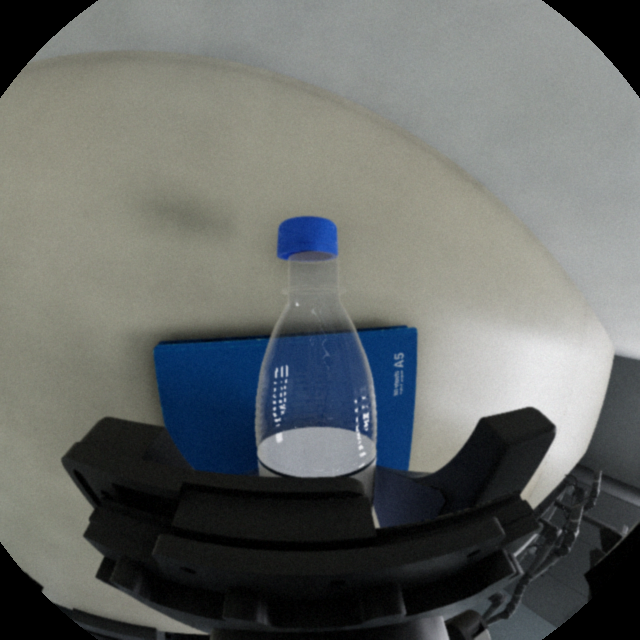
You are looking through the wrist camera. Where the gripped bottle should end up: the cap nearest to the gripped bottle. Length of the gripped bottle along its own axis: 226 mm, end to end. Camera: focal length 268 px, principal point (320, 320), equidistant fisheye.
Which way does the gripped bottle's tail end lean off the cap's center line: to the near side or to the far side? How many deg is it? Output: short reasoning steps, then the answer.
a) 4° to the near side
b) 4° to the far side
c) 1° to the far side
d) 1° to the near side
If it were straight, the gripped bottle would be seen about 79° from end-on
It's seen about 75° from end-on
Its tail end leans 79 - 75 = 4° to the near side, so its leading end points to the far side
=> a
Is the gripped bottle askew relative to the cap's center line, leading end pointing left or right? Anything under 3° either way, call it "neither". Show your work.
Leading end at (313, 258)
50 mm back along its center line: (315, 358)
If it were straight, that would be at (313, 357)
The difference has a component of 1.2 px right
At about 2.0 px/mm, that's 1.2 / 2.0 = 0.6 mm
Its tail end leans asin(0.6 / 50) = 1° that way, so its leading end points left
=> neither
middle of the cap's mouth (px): (307, 256)
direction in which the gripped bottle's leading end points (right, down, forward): [-0.02, -1.00, 0.03]
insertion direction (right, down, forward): [0.00, -1.00, -0.05]
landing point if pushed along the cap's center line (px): (313, 255)
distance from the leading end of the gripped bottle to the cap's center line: 4.3 mm
